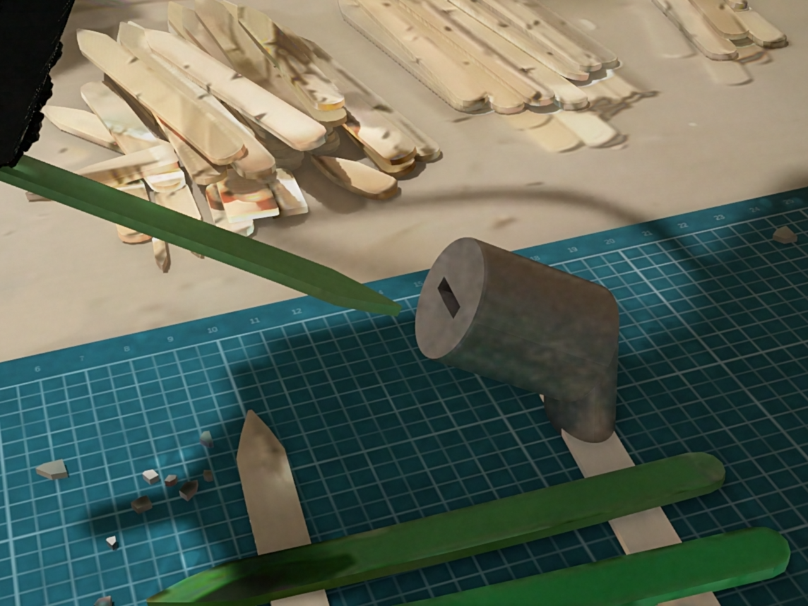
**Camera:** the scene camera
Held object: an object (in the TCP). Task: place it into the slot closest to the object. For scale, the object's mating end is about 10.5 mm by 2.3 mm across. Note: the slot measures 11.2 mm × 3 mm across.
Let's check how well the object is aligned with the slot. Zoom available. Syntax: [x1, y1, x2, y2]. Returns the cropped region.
[270, 180, 550, 460]
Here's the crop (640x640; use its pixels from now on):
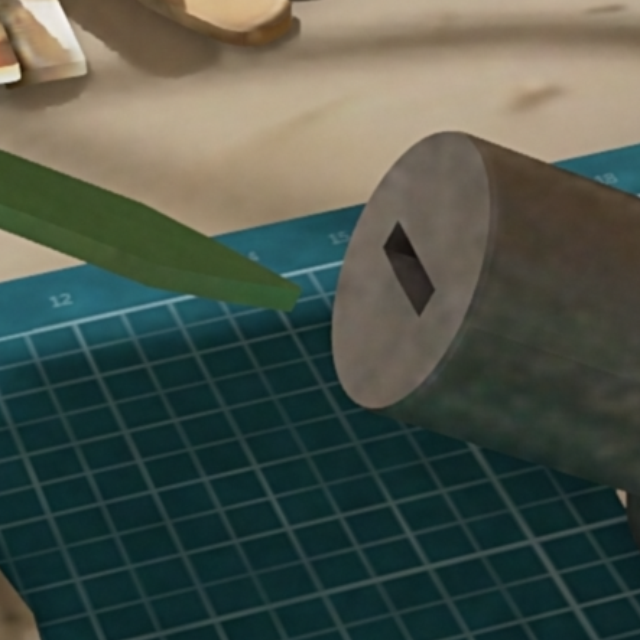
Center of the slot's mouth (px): (408, 268)
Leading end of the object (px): (296, 299)
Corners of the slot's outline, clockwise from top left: (398, 219), (435, 290), (418, 319), (381, 248)
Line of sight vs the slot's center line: 63°
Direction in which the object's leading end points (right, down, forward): [0.85, 0.31, 0.42]
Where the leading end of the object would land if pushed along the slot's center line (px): (354, 318)
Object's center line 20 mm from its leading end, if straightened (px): (82, 228)
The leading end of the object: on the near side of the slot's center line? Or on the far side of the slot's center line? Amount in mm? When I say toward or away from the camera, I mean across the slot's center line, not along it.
Far side, 6 mm
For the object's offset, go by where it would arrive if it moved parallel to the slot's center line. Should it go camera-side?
Yes.
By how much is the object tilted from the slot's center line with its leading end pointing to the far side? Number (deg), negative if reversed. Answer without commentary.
-1
